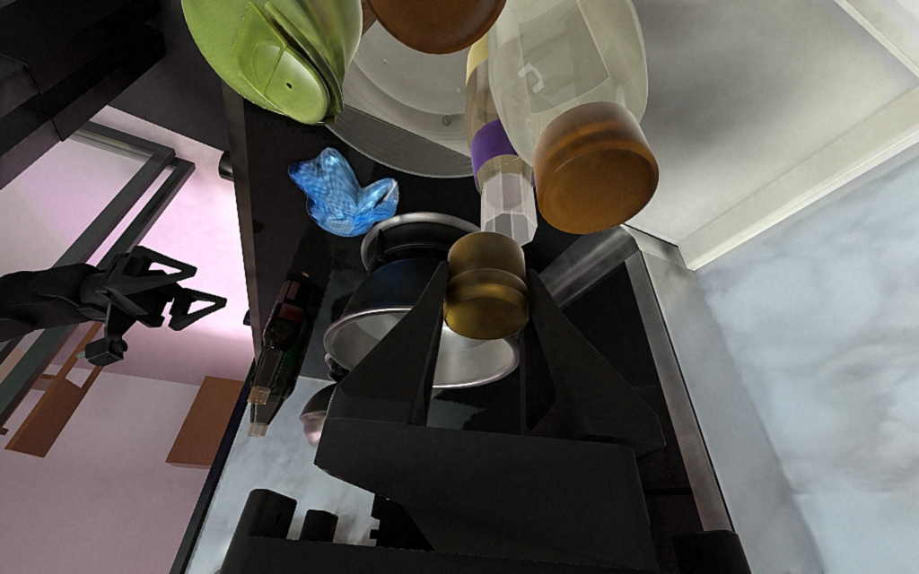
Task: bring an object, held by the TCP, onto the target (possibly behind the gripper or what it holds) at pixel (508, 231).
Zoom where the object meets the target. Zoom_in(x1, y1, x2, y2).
zoom_in(390, 120, 610, 340)
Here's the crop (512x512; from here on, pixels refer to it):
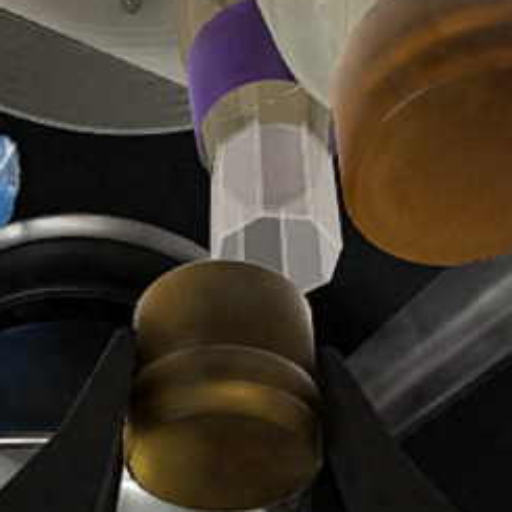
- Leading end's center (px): [222, 321]
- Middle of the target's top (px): [274, 259]
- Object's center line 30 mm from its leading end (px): [221, 452]
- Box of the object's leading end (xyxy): [134, 256, 310, 376]
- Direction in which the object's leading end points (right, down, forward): [0.05, -0.79, 0.61]
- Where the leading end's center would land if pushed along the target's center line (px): [221, 239]

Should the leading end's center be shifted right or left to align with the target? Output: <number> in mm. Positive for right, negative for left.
11.1

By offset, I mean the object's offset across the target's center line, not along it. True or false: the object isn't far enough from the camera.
True

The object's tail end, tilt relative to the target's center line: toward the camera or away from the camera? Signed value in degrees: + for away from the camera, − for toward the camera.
-3

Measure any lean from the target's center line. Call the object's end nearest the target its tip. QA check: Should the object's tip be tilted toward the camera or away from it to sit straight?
The tip should be tilted 3° toward the camera.
